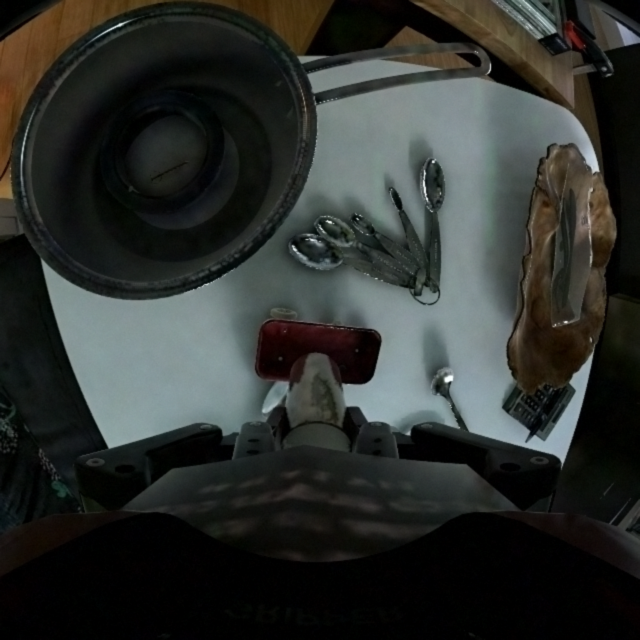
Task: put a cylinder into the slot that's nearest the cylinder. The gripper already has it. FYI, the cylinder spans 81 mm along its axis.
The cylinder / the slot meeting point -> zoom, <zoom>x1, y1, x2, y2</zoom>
<zoom>140, 240, 400, 500</zoom>
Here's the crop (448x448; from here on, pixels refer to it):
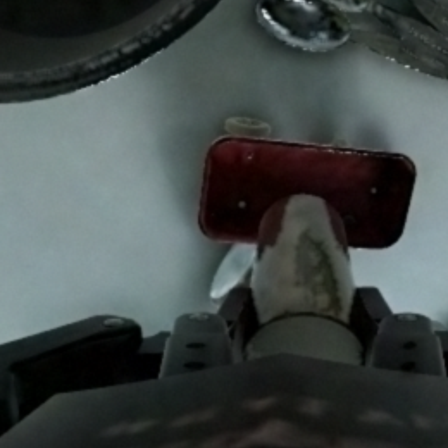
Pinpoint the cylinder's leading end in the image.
[301, 233]
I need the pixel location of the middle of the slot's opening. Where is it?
[312, 198]
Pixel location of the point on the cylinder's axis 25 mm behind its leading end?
[302, 264]
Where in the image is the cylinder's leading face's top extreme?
[301, 193]
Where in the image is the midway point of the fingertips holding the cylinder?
[303, 318]
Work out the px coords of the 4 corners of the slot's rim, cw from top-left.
[212, 139], [416, 160], [396, 246], [200, 237]
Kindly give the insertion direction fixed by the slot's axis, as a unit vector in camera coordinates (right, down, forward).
[-0.26, -0.25, 0.93]
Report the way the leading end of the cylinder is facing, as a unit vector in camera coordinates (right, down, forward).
[-0.02, -0.26, 0.97]
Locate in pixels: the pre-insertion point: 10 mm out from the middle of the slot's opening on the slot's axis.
[318, 206]
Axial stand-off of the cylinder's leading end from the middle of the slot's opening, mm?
34.2 mm
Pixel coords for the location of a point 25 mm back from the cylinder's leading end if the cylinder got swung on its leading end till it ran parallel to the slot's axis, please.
[319, 263]
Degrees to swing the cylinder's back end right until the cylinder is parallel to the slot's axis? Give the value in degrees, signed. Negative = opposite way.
14
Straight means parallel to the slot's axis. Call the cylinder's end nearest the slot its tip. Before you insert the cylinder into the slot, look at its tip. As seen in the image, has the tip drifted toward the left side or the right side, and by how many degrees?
The right side, 14 degrees
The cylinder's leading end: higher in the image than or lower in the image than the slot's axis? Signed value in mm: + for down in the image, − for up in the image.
0.0
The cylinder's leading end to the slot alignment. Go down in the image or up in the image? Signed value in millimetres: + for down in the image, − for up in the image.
0.0
